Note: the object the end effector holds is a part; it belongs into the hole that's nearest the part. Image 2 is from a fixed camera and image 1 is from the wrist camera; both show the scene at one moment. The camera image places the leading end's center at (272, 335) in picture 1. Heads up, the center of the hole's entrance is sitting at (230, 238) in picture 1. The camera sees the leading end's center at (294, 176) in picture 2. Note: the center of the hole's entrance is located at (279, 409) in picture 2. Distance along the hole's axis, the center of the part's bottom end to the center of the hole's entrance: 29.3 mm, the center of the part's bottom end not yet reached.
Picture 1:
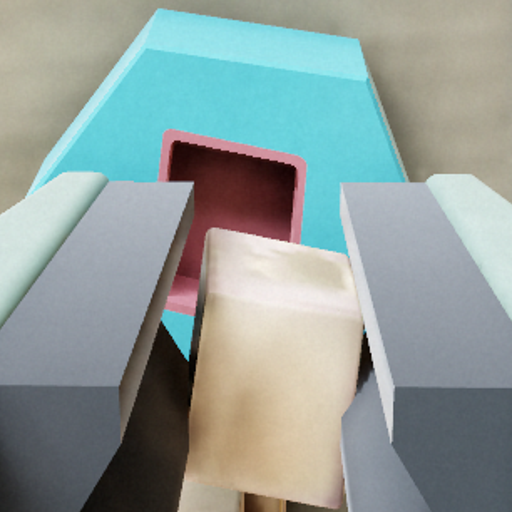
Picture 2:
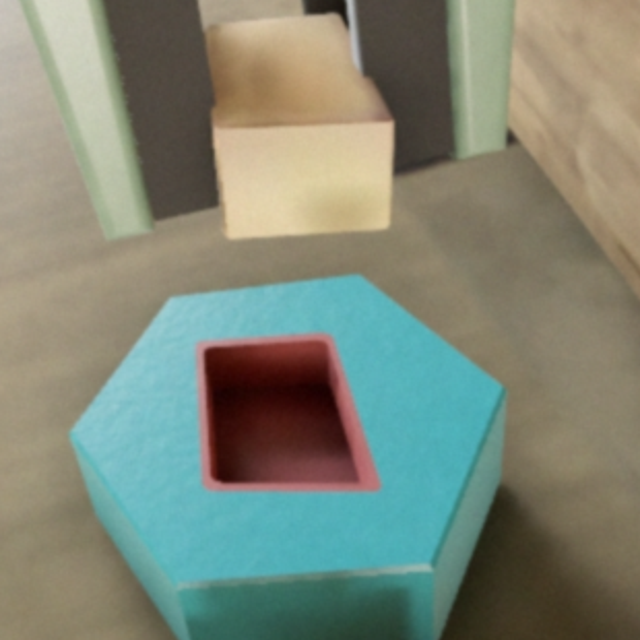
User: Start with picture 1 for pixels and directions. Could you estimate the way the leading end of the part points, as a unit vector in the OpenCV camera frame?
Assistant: [0.01, -0.45, 0.89]
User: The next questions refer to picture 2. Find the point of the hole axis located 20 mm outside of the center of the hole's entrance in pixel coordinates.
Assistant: (262, 278)
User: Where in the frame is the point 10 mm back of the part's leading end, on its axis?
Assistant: (285, 88)
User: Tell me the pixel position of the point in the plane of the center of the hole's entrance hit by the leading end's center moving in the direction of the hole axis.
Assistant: (315, 379)
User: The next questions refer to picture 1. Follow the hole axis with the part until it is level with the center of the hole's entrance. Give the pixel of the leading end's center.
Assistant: (272, 213)
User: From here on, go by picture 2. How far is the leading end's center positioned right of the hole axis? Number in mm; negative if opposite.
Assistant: 4.3
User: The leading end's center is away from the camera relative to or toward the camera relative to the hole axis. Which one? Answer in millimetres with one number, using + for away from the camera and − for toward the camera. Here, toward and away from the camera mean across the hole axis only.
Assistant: 4.0
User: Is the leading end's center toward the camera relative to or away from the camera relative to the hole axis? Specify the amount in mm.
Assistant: away, 4.0 mm
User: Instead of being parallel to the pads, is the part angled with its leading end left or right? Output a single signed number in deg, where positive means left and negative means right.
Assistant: 0.0
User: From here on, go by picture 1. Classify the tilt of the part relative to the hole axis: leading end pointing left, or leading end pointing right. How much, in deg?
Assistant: right, 0.3°
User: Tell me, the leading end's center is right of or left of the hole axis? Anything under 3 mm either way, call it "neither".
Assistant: right
